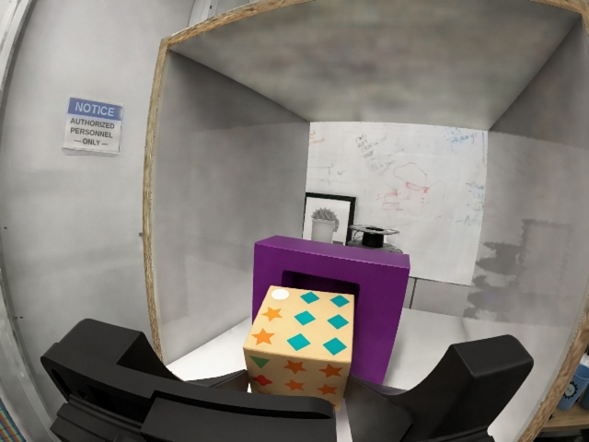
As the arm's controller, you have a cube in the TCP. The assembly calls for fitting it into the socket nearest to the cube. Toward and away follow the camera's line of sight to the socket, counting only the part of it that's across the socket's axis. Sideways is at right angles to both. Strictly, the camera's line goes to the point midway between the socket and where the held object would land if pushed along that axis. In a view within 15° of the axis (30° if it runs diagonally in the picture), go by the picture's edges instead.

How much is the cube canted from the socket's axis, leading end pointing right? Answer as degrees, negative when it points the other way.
-18

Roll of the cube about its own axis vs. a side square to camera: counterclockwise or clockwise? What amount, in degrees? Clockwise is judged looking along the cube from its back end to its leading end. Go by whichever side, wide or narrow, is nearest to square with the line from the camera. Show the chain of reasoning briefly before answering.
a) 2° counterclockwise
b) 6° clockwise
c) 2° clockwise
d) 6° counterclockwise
Across its leading end, its midline runs from (272, 314) to (349, 323)
Square to the camera, that would run from (272, 311) to (348, 326)
So it's rolled about 6° counterclockwise
Answer: d

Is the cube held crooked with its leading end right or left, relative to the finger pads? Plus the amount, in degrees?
8° right

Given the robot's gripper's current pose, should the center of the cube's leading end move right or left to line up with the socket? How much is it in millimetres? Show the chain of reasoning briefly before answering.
Leading end at (310, 319), socket at (315, 313)
Gap along the axis ≈ 13.3 mm
Pushed straight in, it lands at (315, 312)
Its miss has a component of 0.5 px left
Scale that way ≈ 1.29 px/mm
Offset = 0.5 / 1.29 = 0.4 mm
Answer: 0.4 mm right

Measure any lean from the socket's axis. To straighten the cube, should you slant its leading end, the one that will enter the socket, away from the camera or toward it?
away

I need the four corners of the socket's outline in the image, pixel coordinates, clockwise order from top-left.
(282, 269), (360, 283), (348, 354), (278, 336)

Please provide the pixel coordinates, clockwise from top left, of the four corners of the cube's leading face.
(270, 284), (354, 293), (344, 349), (273, 339)

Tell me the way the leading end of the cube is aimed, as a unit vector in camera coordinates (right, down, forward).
[0.19, -0.38, 0.90]
